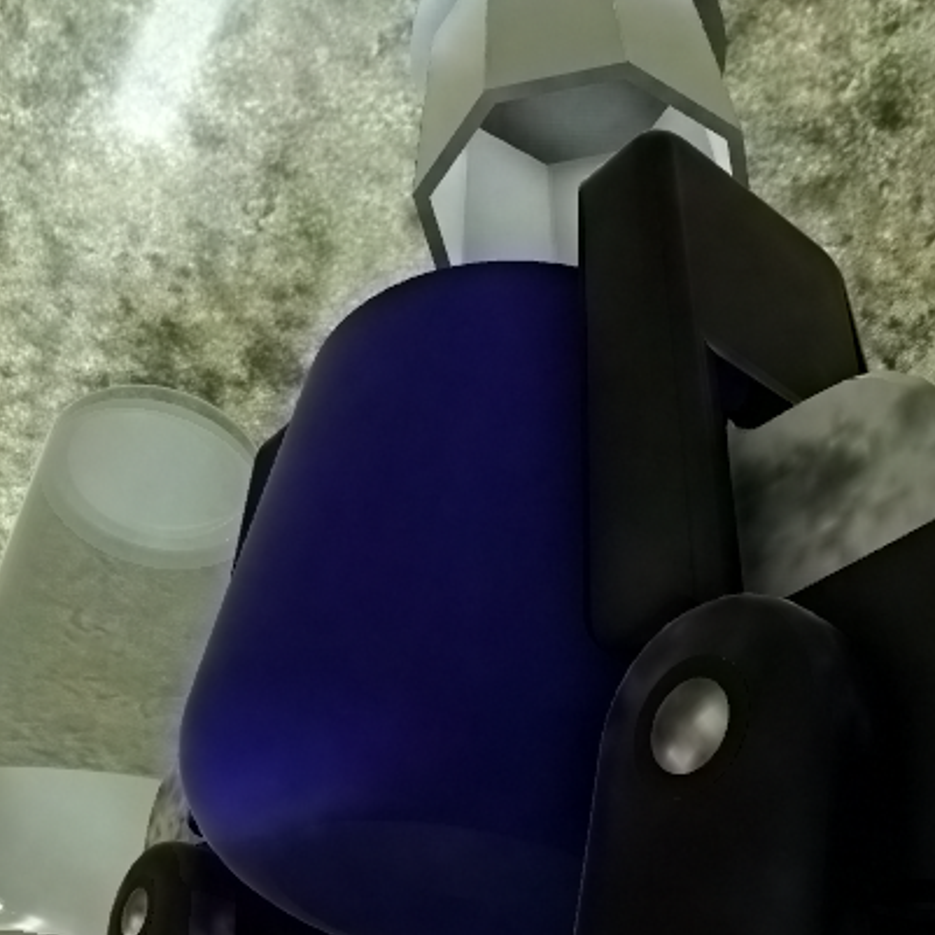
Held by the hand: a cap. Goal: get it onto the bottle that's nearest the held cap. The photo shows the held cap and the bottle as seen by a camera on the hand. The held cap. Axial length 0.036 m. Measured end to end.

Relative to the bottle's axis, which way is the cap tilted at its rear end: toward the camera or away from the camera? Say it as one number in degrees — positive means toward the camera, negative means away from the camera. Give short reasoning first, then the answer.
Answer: If it were straight, the cap would be seen about 46° from end-on
It's seen about 46° from end-on
Its rear end leans 46 - 46 = 0°
=> 0

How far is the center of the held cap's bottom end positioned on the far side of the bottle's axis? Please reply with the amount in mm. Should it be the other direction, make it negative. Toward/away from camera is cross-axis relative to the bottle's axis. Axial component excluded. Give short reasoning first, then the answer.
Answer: Leading end at (534, 455), bottle at (589, 219)
Gap along the axis ≈ 20.8 mm
Pushed straight on, it lands at (529, 288)
Its miss has a component of 64.5 px away from the camera
Scale that way ≈ 9.25 px/mm
Offset = 64.5 / 9.25 = 7.0 mm
=> +7.0

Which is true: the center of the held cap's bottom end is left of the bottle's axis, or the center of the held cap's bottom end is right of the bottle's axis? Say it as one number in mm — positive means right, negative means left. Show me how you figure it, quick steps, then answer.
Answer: Leading end at (534, 455), bottle at (589, 219)
Gap along the axis ≈ 20.8 mm
Pushed straight on, it lands at (529, 288)
Its miss has a component of 64.6 px left
Scale that way ≈ 11.38 px/mm
Offset = 64.6 / 11.38 = 5.7 mm
=> -5.7

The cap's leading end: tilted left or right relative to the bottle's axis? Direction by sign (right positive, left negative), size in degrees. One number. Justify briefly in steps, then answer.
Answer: Leading end at (534, 455)
30 mm back along its center line: (473, 812)
If it were straight, that would be at (542, 817)
The difference has a component of 68.1 px left
At about 17.19 px/mm, that's 68.1 / 17.19 = 4.0 mm
Its rear end leans asin(4.0 / 30) = 8° that way, so its leading end points right
=> +8
